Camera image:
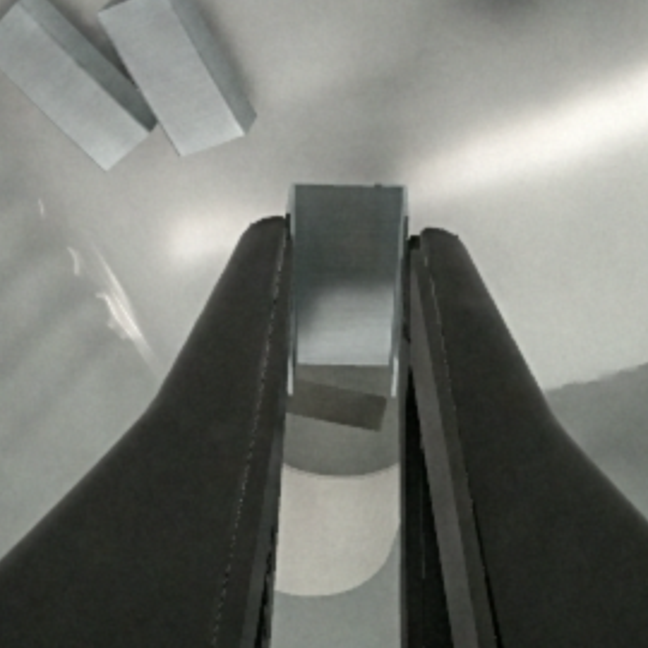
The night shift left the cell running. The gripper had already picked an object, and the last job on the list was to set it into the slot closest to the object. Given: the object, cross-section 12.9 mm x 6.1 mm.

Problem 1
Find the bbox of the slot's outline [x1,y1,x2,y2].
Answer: [276, 376, 388, 431]
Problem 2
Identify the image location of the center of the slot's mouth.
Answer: (333,404)
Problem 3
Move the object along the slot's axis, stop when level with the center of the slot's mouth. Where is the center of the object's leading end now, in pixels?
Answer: (334,415)
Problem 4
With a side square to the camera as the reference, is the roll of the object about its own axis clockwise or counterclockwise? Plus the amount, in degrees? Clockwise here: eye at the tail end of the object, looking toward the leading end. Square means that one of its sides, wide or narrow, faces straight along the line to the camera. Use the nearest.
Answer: Clockwise, 0.2°
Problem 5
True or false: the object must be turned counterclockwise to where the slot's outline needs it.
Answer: False
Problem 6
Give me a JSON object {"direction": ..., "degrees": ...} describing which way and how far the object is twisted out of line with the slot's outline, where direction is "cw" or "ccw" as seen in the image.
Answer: {"direction": "ccw", "degrees": 8.8}
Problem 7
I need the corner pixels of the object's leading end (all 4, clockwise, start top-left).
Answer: (291,360), (394,363), (395,396), (288,393)
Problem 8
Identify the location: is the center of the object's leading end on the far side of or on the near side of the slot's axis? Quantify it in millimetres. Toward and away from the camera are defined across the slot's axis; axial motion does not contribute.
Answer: Near side, 2.0 mm
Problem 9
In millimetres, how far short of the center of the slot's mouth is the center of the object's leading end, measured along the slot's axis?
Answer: 7.5 mm
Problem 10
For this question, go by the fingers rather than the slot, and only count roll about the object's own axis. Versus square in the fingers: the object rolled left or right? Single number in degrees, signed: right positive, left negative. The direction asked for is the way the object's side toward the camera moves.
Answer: -1.2
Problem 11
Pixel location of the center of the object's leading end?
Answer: (342,378)
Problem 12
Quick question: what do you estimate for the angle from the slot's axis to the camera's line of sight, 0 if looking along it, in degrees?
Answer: 42.0°
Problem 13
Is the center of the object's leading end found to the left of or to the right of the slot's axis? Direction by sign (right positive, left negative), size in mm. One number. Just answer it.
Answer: 0.5
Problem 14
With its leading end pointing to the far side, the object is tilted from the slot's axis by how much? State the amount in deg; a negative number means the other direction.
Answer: 1.2
